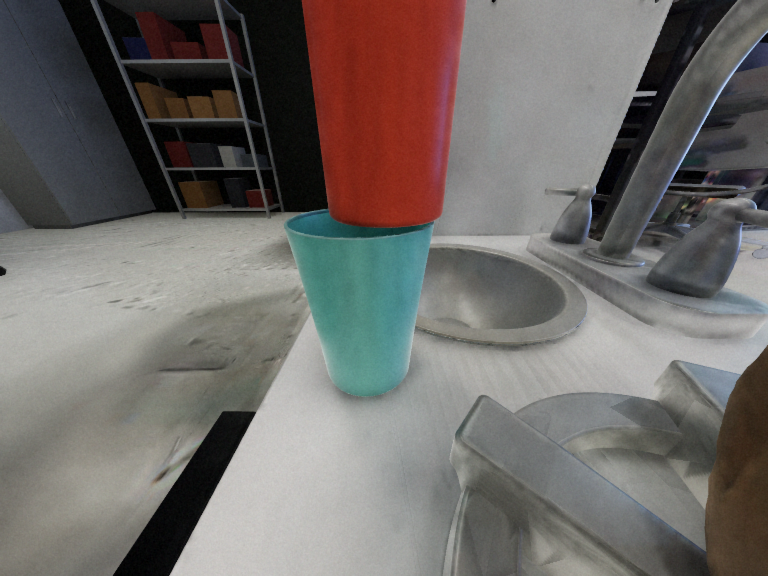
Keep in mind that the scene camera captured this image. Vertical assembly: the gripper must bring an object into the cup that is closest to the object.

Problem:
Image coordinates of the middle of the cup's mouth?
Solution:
[361, 217]

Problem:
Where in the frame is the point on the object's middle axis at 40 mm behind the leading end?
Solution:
[384, 33]

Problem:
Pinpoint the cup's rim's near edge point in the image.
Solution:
[357, 237]

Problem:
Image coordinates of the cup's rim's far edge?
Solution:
[363, 206]

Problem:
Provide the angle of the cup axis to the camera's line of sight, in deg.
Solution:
79°

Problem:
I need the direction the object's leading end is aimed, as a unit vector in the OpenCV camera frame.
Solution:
[0.01, 0.88, 0.48]

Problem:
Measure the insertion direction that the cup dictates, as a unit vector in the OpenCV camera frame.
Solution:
[0.01, 0.88, 0.48]

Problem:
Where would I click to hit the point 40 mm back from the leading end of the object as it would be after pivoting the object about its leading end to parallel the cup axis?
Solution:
[385, 33]

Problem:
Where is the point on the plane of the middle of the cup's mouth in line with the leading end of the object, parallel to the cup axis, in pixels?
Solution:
[385, 221]

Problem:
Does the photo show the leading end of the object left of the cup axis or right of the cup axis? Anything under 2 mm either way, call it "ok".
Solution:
Right

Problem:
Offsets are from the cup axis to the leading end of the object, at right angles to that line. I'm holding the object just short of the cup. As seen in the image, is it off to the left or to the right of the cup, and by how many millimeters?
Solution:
To the right, 8 mm

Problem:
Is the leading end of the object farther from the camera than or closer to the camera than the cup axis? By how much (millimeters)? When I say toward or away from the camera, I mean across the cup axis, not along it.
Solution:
Closer, 6 mm

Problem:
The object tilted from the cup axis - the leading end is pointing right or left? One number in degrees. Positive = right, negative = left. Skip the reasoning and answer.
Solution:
0

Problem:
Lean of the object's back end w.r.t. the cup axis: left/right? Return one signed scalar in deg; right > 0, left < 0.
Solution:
0
